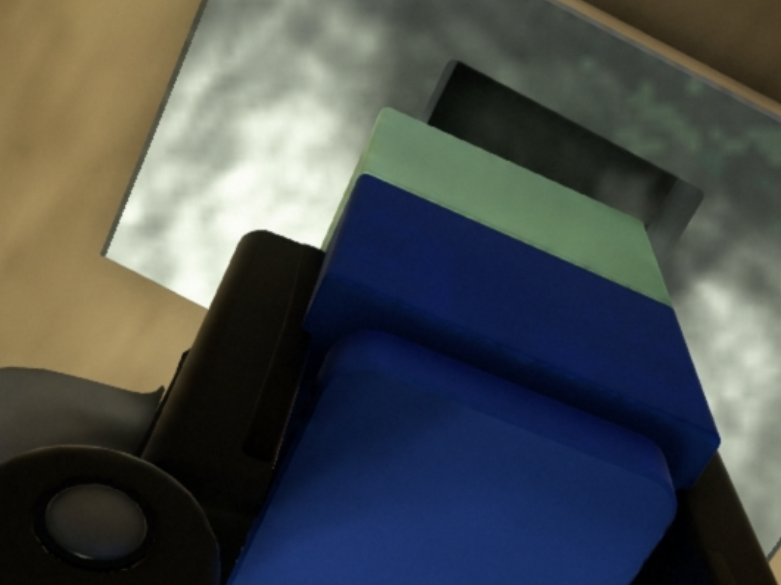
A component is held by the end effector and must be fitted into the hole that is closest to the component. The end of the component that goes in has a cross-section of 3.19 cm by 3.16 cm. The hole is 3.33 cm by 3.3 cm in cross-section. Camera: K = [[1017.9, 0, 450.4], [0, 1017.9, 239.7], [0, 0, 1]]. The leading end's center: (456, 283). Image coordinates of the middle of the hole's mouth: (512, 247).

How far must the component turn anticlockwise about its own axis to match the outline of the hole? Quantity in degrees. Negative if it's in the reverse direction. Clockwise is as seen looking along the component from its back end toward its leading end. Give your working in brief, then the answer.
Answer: Across its leading end, its midline runs from (327, 230) to (580, 335)
Matched to the hole, that would run from (329, 227) to (578, 337)
So it's rolled about 2° anticlockwise
Final answer: -2

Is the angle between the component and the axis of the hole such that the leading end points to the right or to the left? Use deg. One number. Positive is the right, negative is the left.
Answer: -7

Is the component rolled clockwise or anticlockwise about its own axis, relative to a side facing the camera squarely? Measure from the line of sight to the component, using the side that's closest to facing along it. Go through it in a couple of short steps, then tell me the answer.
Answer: Across its leading end, its midline runs from (327, 230) to (580, 335)
Square to the camera, that would run from (317, 279) to (595, 288)
So it's rolled about 23° clockwise
Final answer: clockwise

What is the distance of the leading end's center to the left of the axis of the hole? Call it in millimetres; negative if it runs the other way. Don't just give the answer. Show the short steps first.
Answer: Leading end at (456, 283), hole at (512, 247)
Gap along the axis ≈ 7.1 mm
Pushed straight in, it lands at (463, 264)
Its miss has a component of 42.5 px to the left
Scale that way ≈ 8.4 px/mm
Offset = 42.5 / 8.4 = 5.1 mm
Final answer: 5.1

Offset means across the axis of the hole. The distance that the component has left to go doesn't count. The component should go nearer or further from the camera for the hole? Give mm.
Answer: Nearer, 3.8 mm.

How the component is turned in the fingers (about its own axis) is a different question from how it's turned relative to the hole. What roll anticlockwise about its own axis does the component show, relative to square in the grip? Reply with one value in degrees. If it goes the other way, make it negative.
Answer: -1
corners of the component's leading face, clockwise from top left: (383, 103), (646, 219), (519, 439), (277, 343)
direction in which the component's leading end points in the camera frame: [0.02, -0.40, 0.91]
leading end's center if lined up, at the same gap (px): (508, 265)
